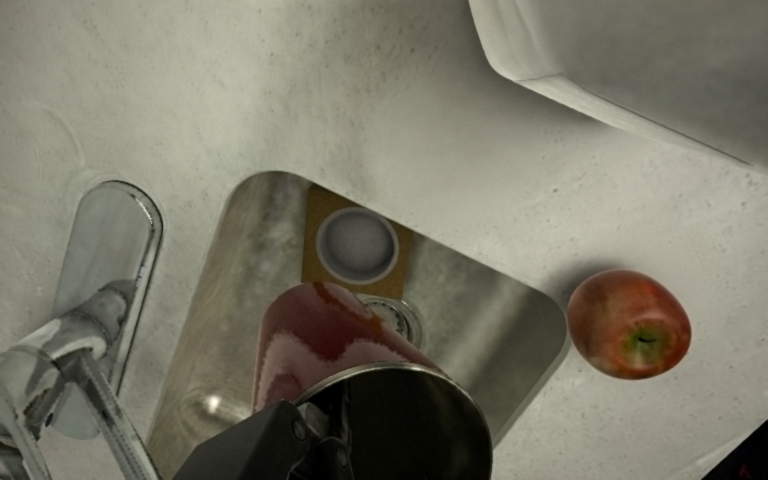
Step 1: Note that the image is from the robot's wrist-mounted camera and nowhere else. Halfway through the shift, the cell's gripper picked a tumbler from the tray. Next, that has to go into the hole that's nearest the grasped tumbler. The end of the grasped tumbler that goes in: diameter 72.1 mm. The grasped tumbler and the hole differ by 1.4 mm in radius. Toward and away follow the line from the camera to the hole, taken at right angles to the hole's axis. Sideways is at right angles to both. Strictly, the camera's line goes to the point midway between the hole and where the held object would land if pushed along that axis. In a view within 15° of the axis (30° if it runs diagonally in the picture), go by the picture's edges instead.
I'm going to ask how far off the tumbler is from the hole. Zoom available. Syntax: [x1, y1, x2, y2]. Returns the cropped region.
[50, 80, 450, 480]
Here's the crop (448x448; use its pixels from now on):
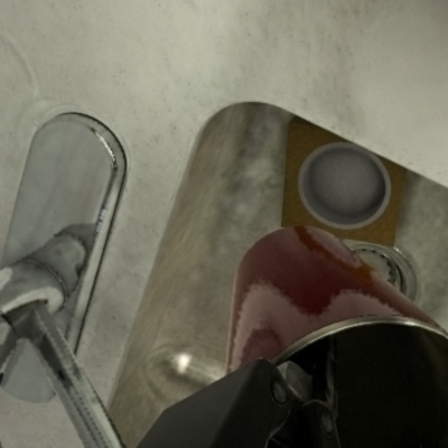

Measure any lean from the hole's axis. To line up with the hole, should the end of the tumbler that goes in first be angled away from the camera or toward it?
toward

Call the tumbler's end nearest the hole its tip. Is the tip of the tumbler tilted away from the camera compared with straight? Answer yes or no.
yes

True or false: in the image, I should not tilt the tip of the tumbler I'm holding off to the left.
True

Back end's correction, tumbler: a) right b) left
b

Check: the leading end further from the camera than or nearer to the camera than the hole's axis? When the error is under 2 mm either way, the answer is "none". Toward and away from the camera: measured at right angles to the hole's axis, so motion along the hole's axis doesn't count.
nearer

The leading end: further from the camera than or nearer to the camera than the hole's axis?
nearer

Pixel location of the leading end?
(296, 284)

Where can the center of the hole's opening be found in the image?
(343, 187)

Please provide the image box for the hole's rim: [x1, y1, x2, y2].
[303, 147, 385, 224]

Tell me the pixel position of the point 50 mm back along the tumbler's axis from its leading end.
(312, 322)

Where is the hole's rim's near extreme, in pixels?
(360, 151)

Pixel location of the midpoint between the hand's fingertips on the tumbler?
(353, 393)

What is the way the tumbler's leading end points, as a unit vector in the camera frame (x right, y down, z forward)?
[-0.30, -0.16, 0.94]

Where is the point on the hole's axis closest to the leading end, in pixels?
(294, 298)

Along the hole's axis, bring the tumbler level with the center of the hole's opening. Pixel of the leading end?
(345, 177)
